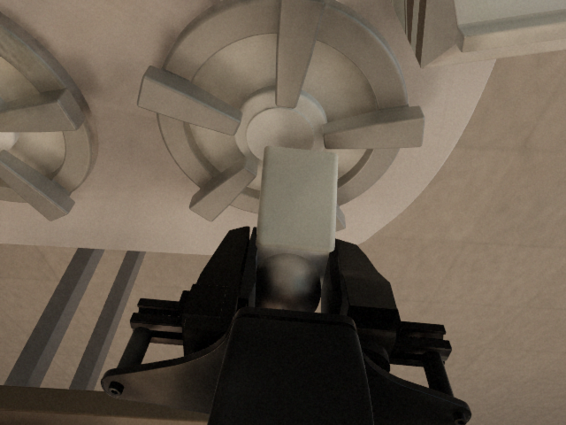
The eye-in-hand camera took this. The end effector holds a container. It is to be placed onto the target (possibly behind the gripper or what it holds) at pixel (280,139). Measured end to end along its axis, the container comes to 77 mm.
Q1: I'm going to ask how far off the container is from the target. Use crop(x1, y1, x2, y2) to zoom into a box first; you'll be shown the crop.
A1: crop(100, 20, 440, 360)
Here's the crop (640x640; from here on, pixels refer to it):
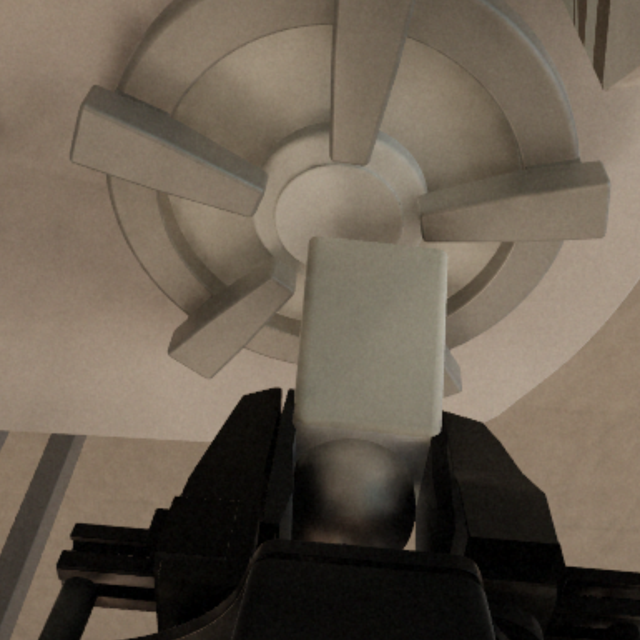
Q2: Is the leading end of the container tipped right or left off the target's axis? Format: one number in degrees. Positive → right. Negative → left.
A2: 1
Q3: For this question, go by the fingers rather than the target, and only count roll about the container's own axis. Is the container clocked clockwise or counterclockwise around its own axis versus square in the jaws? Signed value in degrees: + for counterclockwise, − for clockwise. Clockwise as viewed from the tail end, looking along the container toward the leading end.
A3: -2
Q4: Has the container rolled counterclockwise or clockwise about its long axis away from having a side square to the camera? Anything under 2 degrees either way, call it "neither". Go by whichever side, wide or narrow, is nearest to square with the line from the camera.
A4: clockwise
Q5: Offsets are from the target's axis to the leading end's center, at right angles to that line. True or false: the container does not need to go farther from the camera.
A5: True
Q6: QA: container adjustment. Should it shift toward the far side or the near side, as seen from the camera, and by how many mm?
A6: Near side, 7.0 mm
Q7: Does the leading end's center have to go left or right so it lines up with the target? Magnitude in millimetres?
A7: 10.0 mm left
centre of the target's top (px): (338, 223)
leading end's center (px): (371, 294)
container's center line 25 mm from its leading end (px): (366, 363)
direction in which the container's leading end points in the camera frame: [0.07, -0.72, 0.69]
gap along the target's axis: 21.1 mm
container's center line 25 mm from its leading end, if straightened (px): (369, 363)
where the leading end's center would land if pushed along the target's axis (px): (372, 246)
